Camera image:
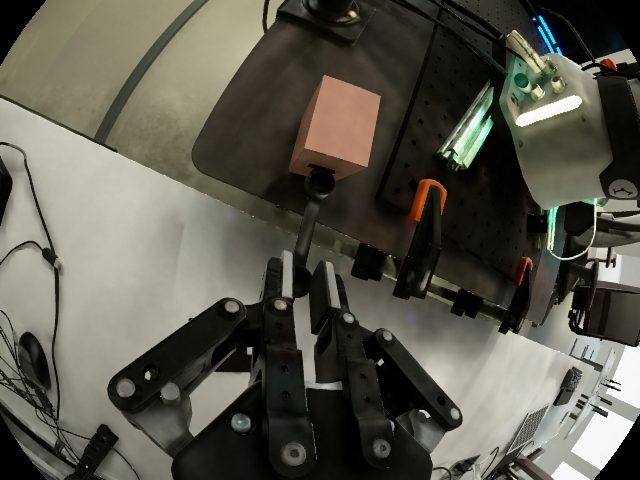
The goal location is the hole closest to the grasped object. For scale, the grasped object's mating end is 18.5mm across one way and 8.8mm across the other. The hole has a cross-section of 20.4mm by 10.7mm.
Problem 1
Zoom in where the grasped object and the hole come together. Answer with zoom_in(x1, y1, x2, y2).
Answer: zoom_in(230, 130, 370, 270)
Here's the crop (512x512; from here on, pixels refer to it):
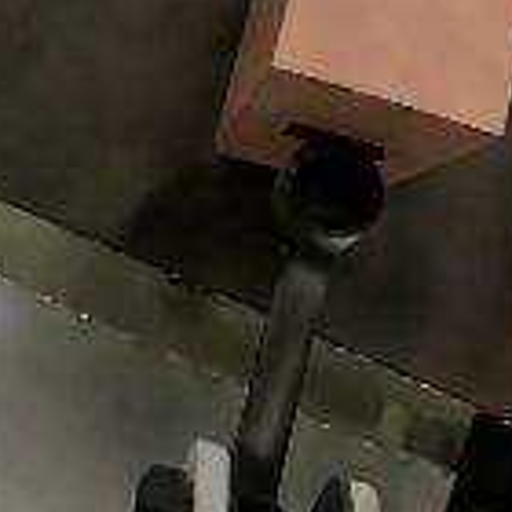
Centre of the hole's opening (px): (340, 142)

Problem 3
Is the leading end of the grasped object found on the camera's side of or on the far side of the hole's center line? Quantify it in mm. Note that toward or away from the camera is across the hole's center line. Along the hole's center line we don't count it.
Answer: Can't tell exactly from this view: somewhere between 6.0 mm to the camera's side and 6.0 mm to the far side. I'd look again from closer, or from another side.
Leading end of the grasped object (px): (338, 150)
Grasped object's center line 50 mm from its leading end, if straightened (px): (277, 418)

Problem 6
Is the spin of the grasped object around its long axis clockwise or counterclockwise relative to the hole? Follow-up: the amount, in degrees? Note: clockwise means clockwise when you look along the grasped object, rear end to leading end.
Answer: Clockwise, 2.2 degrees
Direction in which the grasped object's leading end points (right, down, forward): [0.21, -0.96, 0.21]

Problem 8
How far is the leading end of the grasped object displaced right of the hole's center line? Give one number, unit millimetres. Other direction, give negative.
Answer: 0.0

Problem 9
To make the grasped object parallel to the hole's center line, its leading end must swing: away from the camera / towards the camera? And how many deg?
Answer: Towards, 13.8 degrees

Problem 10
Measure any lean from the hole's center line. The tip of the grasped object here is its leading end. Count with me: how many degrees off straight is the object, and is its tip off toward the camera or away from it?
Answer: 13.8 degrees, away from the camera.
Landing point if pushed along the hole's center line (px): (340, 142)
